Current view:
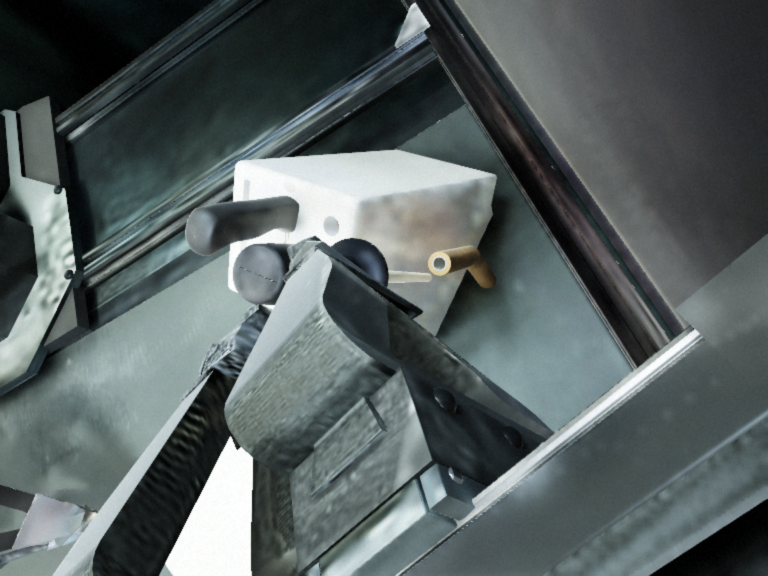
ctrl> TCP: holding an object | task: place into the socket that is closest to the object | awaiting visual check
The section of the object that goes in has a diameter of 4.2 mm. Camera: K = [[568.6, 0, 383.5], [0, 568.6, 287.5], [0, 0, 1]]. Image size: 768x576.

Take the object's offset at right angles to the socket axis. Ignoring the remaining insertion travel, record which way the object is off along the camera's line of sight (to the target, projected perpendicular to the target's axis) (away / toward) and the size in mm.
Away, 5.6 mm
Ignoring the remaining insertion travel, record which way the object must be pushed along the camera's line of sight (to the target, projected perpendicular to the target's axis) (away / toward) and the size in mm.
Toward, 5.6 mm
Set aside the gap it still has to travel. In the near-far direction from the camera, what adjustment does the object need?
Move it nearer the camera.
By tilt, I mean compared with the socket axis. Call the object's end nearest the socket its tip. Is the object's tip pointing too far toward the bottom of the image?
Yes
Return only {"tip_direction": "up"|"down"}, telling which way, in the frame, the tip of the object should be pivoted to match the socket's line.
{"tip_direction": "up"}
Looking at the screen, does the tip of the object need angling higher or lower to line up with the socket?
Higher
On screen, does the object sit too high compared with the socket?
No
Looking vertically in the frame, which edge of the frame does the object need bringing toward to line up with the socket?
The top edge
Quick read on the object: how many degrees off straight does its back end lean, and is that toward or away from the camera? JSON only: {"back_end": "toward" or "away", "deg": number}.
{"back_end": "toward", "deg": 3}
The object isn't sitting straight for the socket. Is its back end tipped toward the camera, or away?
Toward
